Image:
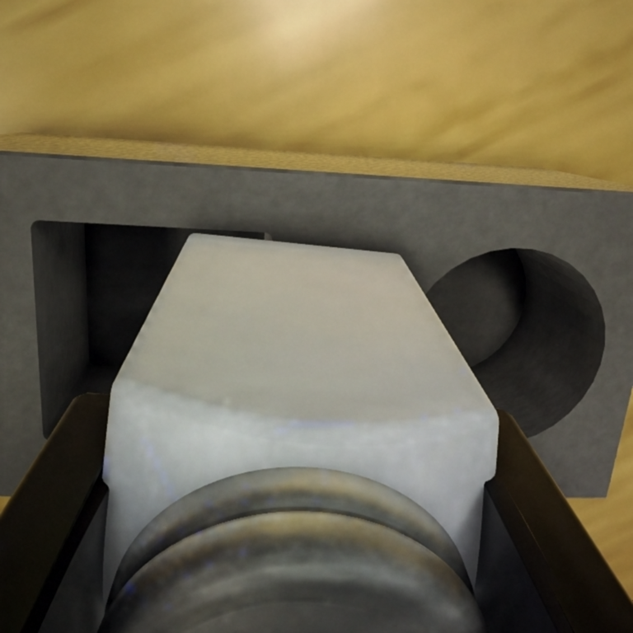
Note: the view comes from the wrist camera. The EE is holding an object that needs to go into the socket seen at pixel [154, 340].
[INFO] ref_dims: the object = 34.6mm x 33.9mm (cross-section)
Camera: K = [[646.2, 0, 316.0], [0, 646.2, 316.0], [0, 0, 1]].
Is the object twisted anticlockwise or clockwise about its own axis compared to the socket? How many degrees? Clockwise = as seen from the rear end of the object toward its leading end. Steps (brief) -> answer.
Across its leading end, its midline runs from [183, 333] to [385, 350]
Matched to the socket, that would run from [183, 336] to [386, 347]
So it's rolled about 2° clockwise
=> 2 deg clockwise
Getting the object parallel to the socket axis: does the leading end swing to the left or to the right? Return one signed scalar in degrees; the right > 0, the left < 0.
-2
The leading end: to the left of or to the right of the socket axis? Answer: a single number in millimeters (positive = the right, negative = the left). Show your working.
Leading end at [286, 342], socket at [154, 340]
Gap along the axis ≈ 2.5 mm
Pushed straight in, it lands at [285, 337]
Its miss has a component of 129.8 px to the right
Scale that way ≈ 5.98 px/mm
Offset = 129.8 / 5.98 = 21.7 mm
=> 21.7
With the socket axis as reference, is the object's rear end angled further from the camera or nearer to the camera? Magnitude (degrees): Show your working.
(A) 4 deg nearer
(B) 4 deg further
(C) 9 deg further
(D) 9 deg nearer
If it were straight, the object would be seen about 20° from end-on
It's seen about 24° from end-on
Its rear end leans 24 - 20 = 4° further from the camera, so its leading end points nearer to the camera
=> B
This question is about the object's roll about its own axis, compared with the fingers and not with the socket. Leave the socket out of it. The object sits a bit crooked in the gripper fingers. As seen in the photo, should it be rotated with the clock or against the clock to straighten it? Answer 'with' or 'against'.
against
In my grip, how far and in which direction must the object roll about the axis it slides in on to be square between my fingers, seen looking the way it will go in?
2° counterclockwise
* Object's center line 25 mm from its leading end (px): [287, 419]
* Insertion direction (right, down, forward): [-0.11, -0.30, 0.95]
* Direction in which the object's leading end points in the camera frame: [-0.05, -0.37, 0.93]
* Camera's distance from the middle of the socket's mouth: 11.1 cm
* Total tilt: 5 deg
